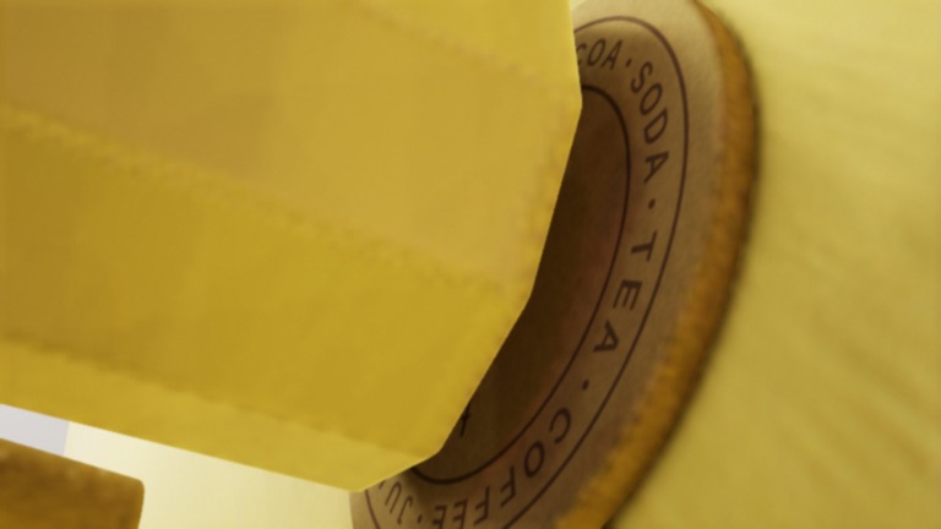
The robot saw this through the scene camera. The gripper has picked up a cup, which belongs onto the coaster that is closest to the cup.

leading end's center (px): (444, 230)
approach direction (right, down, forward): [0.85, 0.37, 0.38]
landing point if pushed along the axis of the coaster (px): (492, 252)
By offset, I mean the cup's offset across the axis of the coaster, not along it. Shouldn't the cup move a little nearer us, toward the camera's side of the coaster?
Yes
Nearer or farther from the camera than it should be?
farther
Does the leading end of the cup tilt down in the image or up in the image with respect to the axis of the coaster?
up
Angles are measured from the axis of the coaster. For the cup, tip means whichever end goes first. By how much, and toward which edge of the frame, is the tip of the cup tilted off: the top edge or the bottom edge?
3.6° toward the top edge
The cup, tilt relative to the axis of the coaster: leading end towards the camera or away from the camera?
towards
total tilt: 4.1°
